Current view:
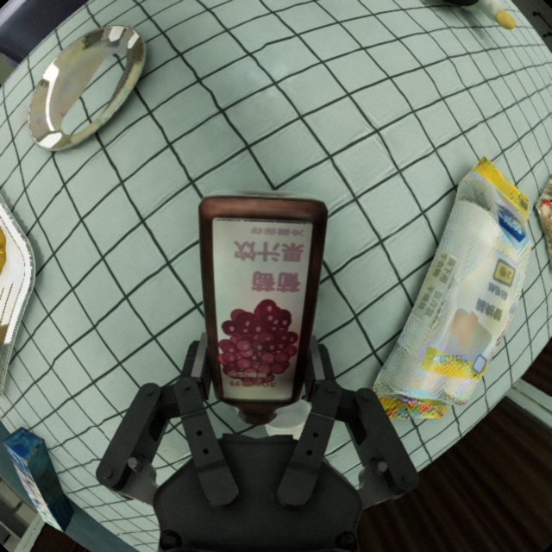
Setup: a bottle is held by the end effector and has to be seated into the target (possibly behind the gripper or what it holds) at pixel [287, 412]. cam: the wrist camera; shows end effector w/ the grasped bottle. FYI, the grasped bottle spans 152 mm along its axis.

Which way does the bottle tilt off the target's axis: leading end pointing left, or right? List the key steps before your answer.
Leading end at (257, 408)
50 mm back along its center line: (258, 361)
If it were straight, that would be at (242, 351)
The difference has a component of 14.0 px right
At about 1.52 px/mm, that's 14.0 / 1.52 = 9.2 mm
Its back end leans asin(9.2 / 50) = 11° that way, so its leading end points left
Answer: Left
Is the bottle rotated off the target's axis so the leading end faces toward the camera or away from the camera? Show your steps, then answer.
If it were straight, the bottle would be seen about 54° from end-on
It's seen about 37° from end-on
Its back end leans 54 - 37 = 17° toward the camera, so its leading end points away from the camera
Answer: Away
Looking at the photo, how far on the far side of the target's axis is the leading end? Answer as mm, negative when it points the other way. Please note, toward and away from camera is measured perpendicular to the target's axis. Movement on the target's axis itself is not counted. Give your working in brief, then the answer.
Leading end at (257, 408), target at (287, 412)
Gap along the axis ≈ 6.3 mm
Pushed straight in, it lands at (259, 415)
Its miss has a component of 3.7 px away from the camera
Scale that way ≈ 0.78 px/mm
Offset = 3.7 / 0.78 = 4.7 mm
Answer: 4.7
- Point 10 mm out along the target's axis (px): (285, 402)
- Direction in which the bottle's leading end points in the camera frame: [-0.05, 0.91, 0.41]
